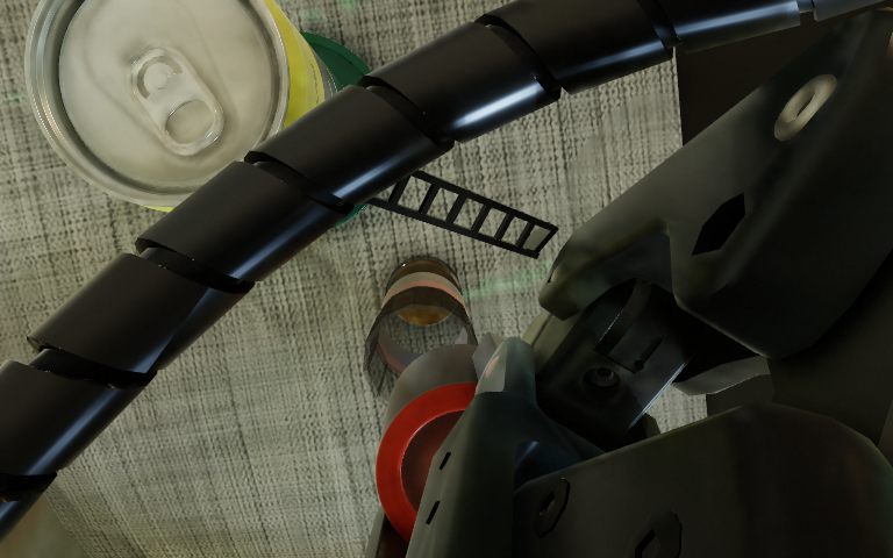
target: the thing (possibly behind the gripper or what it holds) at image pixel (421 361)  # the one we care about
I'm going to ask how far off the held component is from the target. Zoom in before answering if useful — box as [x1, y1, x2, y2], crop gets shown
[320, 238, 640, 558]
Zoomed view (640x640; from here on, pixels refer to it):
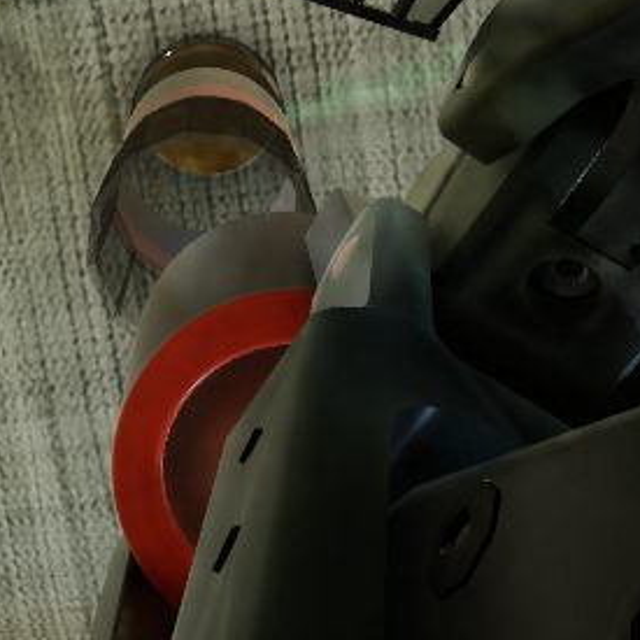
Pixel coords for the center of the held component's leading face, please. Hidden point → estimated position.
(284, 357)
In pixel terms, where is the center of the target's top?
(204, 247)
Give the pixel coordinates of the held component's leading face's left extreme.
(135, 364)
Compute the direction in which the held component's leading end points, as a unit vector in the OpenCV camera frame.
[0.00, -0.07, 1.00]
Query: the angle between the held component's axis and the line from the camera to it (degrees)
17
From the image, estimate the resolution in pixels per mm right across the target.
7.2
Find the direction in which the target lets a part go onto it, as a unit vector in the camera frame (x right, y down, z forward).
[-0.02, -0.13, 0.99]
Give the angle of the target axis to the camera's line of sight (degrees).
15
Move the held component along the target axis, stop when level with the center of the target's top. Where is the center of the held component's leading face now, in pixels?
(280, 325)
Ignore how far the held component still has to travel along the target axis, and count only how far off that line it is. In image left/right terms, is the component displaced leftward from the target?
No
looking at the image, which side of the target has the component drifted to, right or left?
right
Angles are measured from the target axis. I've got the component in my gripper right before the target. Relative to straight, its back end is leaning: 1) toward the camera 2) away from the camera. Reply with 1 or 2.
1
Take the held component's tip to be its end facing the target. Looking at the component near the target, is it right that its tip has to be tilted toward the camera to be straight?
Yes
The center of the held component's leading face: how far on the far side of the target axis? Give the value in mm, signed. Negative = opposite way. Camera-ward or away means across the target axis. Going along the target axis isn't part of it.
12
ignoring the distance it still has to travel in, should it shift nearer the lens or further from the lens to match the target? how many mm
nearer the lens, 12 mm
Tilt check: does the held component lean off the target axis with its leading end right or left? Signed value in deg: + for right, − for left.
1
